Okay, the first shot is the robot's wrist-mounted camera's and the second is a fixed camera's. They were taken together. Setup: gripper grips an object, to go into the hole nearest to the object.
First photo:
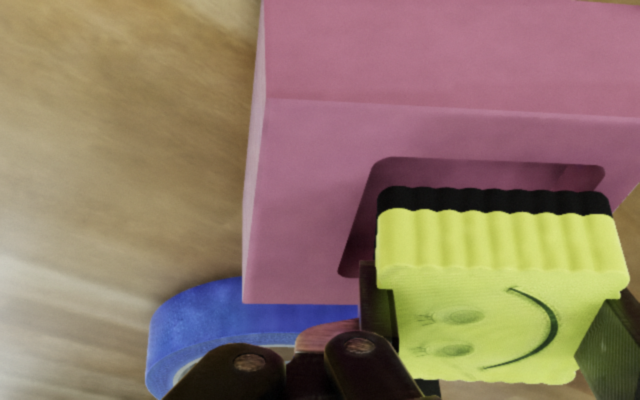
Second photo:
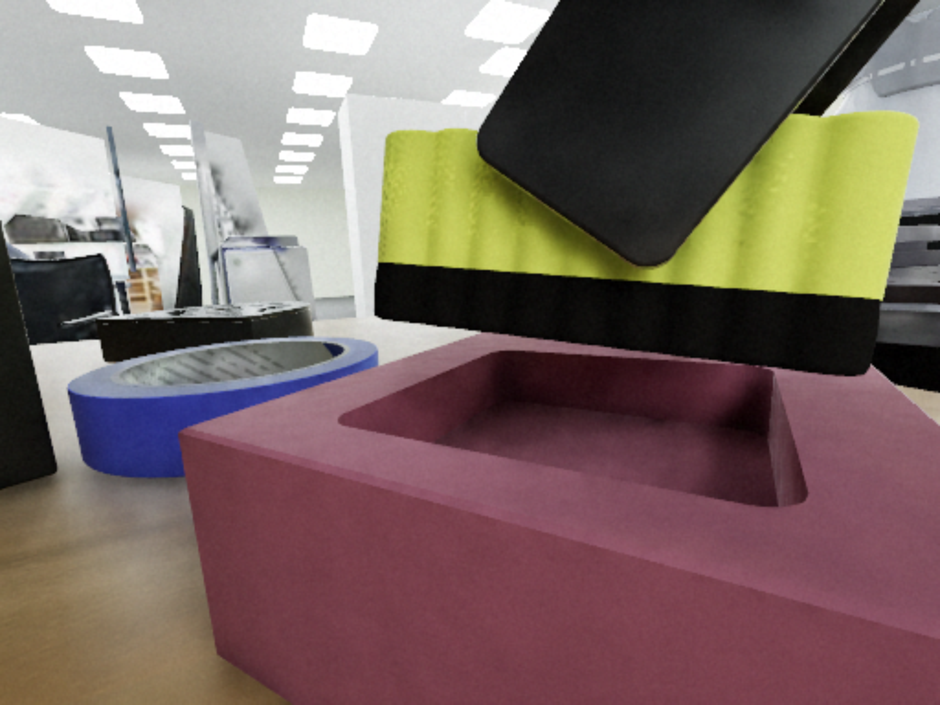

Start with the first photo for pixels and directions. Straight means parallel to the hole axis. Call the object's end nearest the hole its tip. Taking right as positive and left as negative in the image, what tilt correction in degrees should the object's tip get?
-4°

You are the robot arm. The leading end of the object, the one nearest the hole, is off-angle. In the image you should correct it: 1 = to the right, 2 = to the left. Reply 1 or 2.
2

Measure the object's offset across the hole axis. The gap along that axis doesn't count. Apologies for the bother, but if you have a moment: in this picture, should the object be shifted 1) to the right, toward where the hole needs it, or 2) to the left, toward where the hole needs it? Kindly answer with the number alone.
2

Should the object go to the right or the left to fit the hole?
It should go to the left.

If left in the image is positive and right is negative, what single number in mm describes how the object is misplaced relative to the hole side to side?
-3 mm

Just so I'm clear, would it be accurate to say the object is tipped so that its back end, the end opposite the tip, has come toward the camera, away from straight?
Yes

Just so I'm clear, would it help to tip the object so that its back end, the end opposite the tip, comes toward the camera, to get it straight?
No

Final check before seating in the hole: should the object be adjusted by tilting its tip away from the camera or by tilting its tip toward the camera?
It should be adjusted by tilting its tip 7° toward the camera.

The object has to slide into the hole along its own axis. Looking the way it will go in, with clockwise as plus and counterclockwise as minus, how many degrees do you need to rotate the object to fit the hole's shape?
+9°

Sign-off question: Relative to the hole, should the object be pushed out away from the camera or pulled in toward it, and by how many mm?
Out away from the camera, 3 mm

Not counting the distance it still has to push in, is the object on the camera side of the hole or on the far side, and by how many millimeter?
On the camera side, 3 mm.

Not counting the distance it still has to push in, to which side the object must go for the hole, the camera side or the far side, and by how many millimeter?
To the far side, 3 mm.
